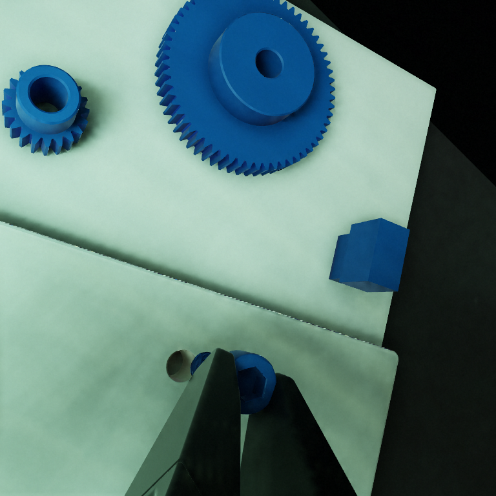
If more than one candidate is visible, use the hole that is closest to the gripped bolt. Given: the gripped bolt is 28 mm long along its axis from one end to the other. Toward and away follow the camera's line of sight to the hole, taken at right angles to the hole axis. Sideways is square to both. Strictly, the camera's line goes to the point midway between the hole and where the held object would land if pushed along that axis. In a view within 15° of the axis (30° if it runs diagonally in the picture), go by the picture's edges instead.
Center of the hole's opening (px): (182, 365)
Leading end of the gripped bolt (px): (204, 367)
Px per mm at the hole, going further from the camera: 3.3
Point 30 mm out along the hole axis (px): (220, 380)
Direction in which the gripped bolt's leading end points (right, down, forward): [-0.42, 0.08, 0.91]
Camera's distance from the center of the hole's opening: 15.5 cm
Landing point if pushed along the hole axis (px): (186, 361)
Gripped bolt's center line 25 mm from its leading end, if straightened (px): (243, 380)

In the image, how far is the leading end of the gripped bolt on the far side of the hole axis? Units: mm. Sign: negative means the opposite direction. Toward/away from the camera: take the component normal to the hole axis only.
1

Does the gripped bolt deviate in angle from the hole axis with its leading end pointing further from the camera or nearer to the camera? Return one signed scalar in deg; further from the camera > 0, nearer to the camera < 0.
-1
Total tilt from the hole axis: 1°
